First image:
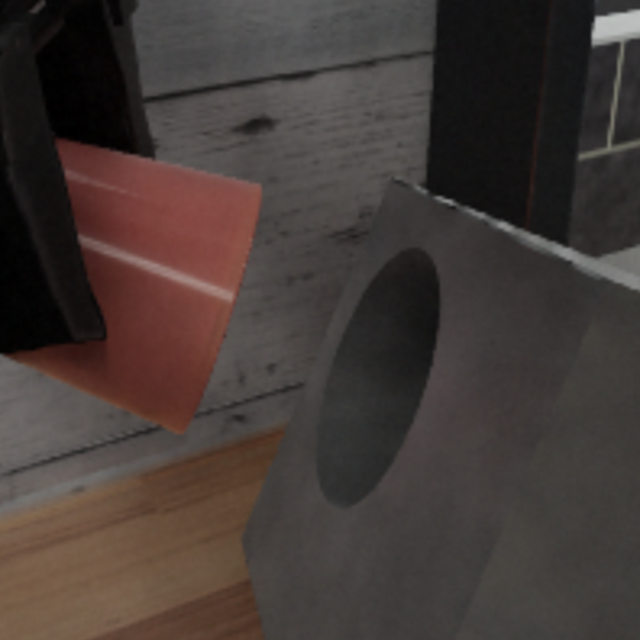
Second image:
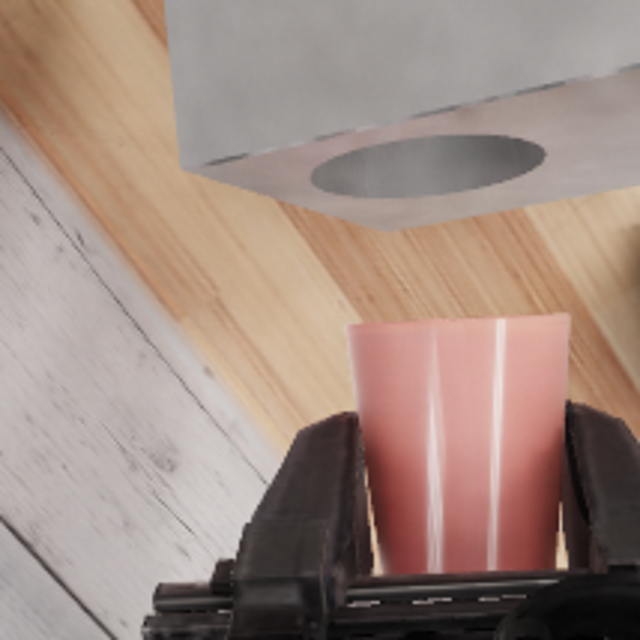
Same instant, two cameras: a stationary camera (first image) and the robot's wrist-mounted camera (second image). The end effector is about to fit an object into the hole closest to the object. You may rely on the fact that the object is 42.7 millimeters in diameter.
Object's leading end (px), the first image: (221, 306)
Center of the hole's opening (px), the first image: (373, 372)
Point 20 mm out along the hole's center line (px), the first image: (267, 331)
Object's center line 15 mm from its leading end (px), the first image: (135, 278)
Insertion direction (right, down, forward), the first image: [0.92, 0.37, 0.09]
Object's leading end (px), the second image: (457, 318)
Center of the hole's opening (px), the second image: (428, 169)
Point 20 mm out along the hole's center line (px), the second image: (439, 272)
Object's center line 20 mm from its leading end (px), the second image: (462, 424)
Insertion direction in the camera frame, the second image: [-0.11, -0.99, 0.04]
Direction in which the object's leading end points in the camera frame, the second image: [-0.05, -1.00, -0.05]
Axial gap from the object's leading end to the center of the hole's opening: 29.7 mm
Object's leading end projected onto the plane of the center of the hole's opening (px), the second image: (440, 164)
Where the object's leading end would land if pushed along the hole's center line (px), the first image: (382, 368)
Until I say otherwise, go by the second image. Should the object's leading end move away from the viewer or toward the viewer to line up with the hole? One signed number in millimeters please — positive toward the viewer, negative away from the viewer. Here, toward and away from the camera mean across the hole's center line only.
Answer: -3.1
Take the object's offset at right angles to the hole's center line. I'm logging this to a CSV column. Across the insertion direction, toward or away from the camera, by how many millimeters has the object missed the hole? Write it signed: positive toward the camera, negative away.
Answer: 3.1
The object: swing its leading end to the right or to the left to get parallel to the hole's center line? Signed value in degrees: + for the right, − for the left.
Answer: -3.5
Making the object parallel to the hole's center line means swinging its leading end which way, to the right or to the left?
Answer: Left
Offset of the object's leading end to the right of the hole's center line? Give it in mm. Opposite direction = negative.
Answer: +2.5
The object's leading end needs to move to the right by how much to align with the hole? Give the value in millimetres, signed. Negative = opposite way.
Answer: -2.5
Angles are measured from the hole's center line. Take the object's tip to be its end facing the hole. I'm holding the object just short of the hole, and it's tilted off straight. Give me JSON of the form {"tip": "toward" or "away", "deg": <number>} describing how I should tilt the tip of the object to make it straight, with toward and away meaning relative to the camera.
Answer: {"tip": "away", "deg": 5.5}
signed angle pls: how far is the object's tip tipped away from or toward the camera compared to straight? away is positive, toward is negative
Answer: -5.5°
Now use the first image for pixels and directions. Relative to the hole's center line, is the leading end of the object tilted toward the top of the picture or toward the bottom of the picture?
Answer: Up
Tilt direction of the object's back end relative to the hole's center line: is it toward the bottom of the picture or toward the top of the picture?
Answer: Down
